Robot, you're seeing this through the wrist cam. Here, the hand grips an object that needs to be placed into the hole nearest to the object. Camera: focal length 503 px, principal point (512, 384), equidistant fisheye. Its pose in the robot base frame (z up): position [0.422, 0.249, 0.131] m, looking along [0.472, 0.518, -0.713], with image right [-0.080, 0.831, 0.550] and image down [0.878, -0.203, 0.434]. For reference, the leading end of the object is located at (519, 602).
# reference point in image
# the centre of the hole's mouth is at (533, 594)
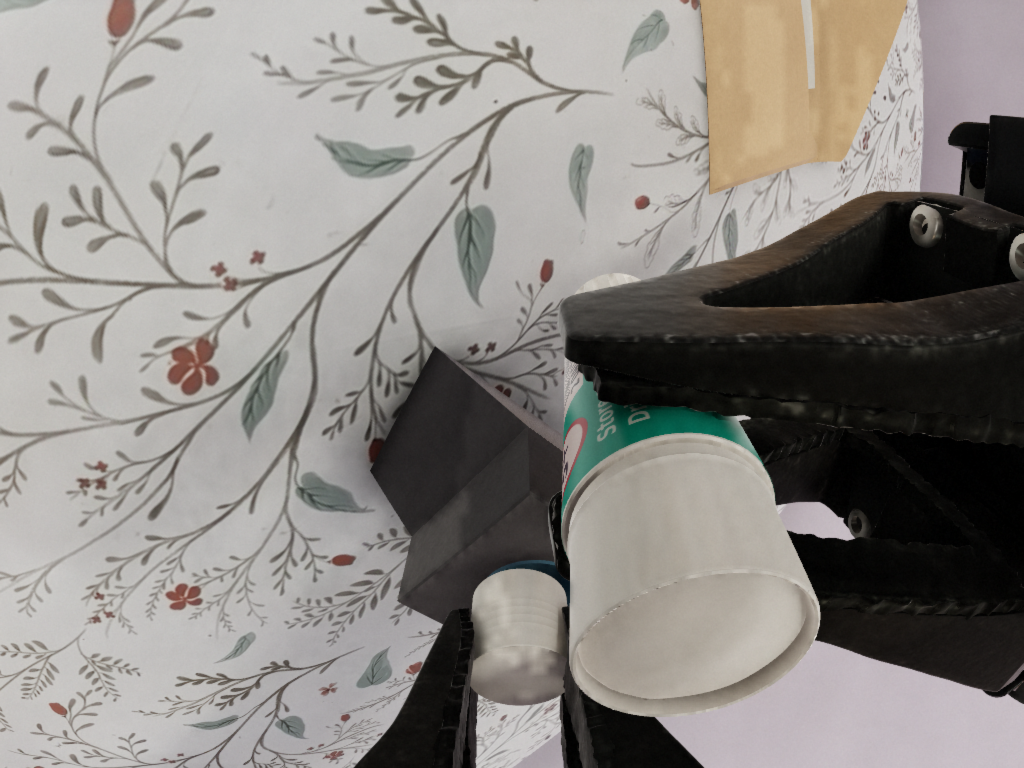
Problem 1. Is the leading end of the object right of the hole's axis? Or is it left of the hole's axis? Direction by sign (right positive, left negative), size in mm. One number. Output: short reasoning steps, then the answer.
Leading end at (519, 602), hole at (533, 594)
Gap along the axis ≈ 11.4 mm
Pushed straight in, it lands at (519, 562)
Its miss has a component of 13.9 px left
Scale that way ≈ 4.26 px/mm
Offset = 13.9 / 4.26 = 3.3 mm
So: -3.3
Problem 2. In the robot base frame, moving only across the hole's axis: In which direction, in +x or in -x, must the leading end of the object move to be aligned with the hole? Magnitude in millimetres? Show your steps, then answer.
Move right ≈ 3.3 mm, along [-0.11, 0.82, 0.56]
Move away from the camera ≈ 12.0 mm, along [0.99, 0.09, 0.06]
x: 3.3 × -0.11 + 12.0 × 0.99 = 11.5 mm
So: +x, 11.5 mm
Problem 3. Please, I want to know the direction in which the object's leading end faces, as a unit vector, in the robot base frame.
[0.13, 0.56, -0.82]
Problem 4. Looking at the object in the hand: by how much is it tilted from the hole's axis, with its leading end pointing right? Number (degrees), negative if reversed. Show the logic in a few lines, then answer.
Leading end at (519, 602)
20 mm back along its center line: (520, 676)
If it were straight, that would be at (519, 684)
The difference has a component of 1.5 px right
At about 5.47 px/mm, that's 1.5 / 5.47 = 0.3 mm
Its tail end leans asin(0.3 / 20) = 1° that way, so its leading end points left
So: -1
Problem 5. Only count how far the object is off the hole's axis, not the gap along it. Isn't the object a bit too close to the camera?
Yes
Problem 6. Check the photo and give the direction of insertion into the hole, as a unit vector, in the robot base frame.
[0.00, 0.56, -0.83]
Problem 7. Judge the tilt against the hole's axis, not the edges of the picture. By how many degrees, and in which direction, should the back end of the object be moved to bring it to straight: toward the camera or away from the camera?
8°, away from the camera
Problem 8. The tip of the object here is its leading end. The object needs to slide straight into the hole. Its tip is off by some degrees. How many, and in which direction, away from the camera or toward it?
8 degrees, away from the camera.
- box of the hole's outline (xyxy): [485, 563, 582, 620]
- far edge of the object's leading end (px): (520, 632)
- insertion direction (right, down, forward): [0.01, -0.47, 0.88]
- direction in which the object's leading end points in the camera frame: [0.00, -0.35, 0.94]
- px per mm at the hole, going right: 4.1
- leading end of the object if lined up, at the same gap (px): (534, 632)
